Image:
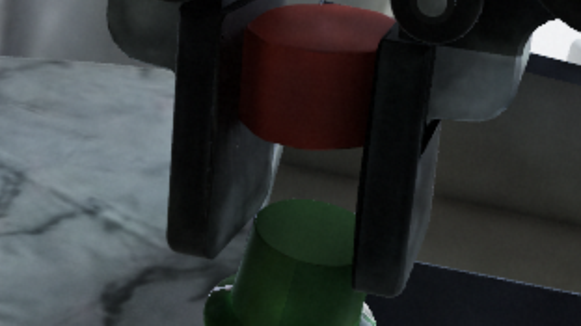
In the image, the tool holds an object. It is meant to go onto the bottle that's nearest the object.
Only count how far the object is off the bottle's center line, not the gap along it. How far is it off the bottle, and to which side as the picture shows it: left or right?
4.5 mm to the left
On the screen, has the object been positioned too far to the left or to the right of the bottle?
It has been positioned too far to the left.
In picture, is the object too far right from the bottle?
No
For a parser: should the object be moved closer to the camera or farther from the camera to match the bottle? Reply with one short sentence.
It should be moved farther from the camera.
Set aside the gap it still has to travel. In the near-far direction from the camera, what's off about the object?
It's too near the camera.
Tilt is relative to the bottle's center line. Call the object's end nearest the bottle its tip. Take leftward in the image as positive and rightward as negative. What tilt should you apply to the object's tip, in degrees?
10.5°
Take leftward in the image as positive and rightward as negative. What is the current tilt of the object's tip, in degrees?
-10.5°
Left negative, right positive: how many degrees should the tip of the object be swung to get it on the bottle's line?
-10.5°
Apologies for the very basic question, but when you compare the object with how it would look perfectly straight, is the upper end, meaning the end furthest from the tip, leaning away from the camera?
No
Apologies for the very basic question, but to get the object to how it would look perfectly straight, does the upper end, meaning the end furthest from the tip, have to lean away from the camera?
Yes
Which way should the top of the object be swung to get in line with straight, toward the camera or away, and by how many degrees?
Away from the camera, 4.4°
